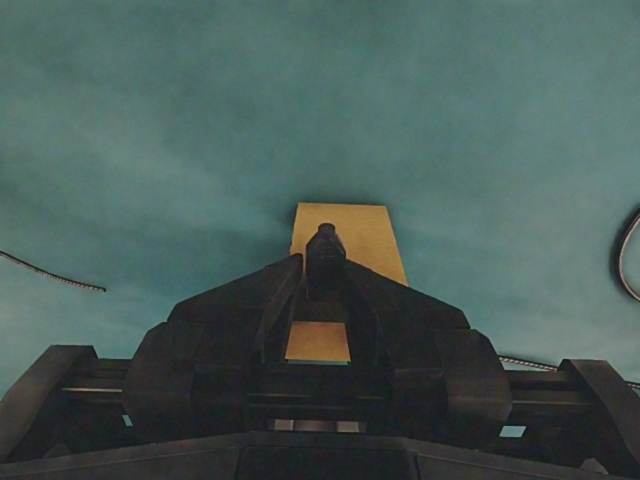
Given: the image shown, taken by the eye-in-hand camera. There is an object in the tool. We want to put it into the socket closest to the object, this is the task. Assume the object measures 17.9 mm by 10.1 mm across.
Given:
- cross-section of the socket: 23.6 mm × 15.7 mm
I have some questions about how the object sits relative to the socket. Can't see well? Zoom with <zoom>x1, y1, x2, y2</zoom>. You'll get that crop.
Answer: <zoom>270, 210, 380, 320</zoom>
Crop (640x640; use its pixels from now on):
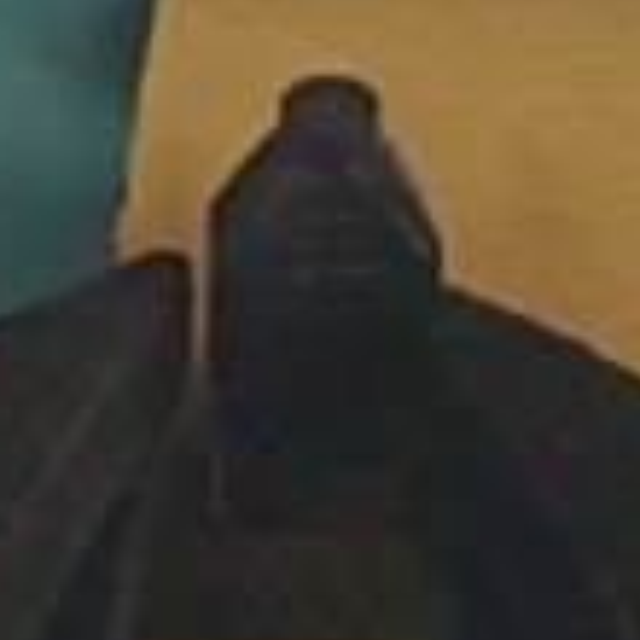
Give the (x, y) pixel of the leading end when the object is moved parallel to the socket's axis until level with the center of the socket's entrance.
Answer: [313, 468]
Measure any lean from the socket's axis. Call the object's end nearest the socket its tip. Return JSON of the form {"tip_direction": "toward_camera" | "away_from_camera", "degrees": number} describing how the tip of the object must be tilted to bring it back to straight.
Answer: {"tip_direction": "toward_camera", "degrees": 2.2}
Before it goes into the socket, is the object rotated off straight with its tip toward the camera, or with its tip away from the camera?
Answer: It's rotated with its tip away from the camera.
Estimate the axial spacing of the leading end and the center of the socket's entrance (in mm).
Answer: 3.6
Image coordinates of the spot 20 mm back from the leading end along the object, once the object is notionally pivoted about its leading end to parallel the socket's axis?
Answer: [324, 252]
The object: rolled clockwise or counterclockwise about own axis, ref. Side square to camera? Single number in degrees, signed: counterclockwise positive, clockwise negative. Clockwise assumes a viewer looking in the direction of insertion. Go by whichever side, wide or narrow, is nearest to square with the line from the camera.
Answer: 11.5
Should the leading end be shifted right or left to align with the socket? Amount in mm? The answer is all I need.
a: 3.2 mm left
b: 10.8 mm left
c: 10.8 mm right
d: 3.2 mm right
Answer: d
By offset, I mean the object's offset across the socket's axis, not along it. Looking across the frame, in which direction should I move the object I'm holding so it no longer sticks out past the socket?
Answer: To the right.
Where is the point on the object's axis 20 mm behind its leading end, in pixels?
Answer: [323, 258]
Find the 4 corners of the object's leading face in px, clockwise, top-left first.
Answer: [206, 406], [403, 388], [427, 469], [220, 489]
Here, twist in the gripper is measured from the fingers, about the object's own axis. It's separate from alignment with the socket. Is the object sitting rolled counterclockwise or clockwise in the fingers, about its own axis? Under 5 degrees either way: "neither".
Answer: counterclockwise
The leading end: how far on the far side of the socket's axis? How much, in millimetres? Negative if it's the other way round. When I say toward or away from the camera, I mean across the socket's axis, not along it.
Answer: 0.2
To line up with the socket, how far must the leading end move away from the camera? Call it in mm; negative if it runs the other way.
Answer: -0.2
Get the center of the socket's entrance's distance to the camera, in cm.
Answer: 17.0 cm
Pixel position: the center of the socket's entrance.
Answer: [349, 472]
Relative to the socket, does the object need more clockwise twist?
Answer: Yes.
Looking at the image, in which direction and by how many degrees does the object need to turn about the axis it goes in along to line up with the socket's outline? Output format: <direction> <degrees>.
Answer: clockwise 10.4
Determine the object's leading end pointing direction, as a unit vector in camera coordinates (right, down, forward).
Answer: [-0.03, 0.80, 0.60]
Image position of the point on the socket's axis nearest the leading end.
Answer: [351, 441]
